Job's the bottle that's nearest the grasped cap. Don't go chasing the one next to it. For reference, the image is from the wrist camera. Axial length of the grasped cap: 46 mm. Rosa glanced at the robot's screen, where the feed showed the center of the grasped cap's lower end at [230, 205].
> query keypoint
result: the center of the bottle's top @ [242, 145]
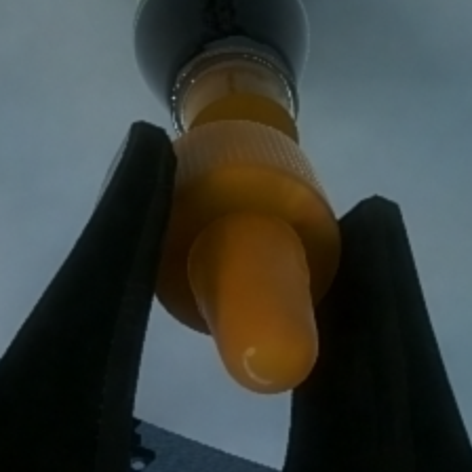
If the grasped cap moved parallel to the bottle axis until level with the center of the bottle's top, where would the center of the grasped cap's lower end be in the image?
[217, 121]
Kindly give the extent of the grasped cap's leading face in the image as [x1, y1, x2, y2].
[139, 118, 318, 282]
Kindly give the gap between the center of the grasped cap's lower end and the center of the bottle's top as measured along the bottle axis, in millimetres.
32.7
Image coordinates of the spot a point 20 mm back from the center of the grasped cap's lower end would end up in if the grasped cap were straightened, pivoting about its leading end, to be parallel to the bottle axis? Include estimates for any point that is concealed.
[241, 279]
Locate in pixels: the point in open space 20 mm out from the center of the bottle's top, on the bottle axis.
[252, 194]
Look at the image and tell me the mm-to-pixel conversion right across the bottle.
4.5
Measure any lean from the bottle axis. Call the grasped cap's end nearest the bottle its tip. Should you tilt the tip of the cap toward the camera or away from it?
toward
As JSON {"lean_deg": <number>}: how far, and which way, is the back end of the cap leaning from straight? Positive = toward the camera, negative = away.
{"lean_deg": 8.2}
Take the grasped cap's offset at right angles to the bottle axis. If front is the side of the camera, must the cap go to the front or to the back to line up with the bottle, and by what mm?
To the back, 6.9 mm.
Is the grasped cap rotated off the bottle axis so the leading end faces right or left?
left
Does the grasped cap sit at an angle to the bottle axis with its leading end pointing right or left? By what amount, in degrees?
3.2 degrees left
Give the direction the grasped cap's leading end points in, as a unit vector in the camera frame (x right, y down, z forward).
[-0.14, -0.36, 0.92]
